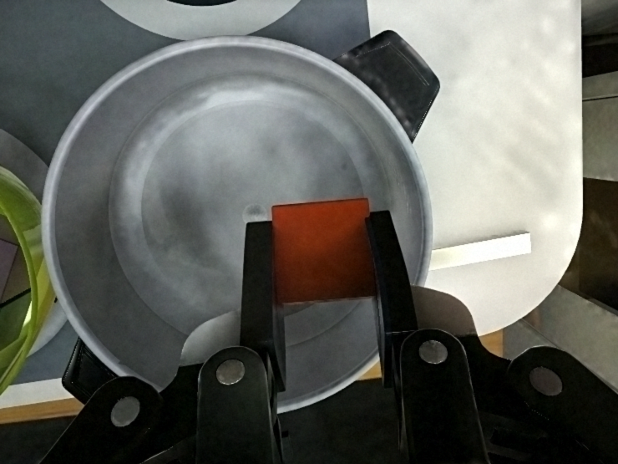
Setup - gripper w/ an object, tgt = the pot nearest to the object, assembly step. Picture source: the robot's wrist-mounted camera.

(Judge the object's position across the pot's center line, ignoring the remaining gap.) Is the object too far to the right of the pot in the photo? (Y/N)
Y

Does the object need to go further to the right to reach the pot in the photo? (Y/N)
N

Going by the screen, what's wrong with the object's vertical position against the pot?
It's low

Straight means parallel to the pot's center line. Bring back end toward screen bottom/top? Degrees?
Toward screen bottom, 20°

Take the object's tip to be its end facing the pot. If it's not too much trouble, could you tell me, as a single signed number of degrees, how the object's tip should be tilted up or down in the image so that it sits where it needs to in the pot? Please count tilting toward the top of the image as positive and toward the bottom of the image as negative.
+20°

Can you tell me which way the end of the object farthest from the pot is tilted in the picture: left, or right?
Left

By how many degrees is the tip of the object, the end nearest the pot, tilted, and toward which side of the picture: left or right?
6° to the right
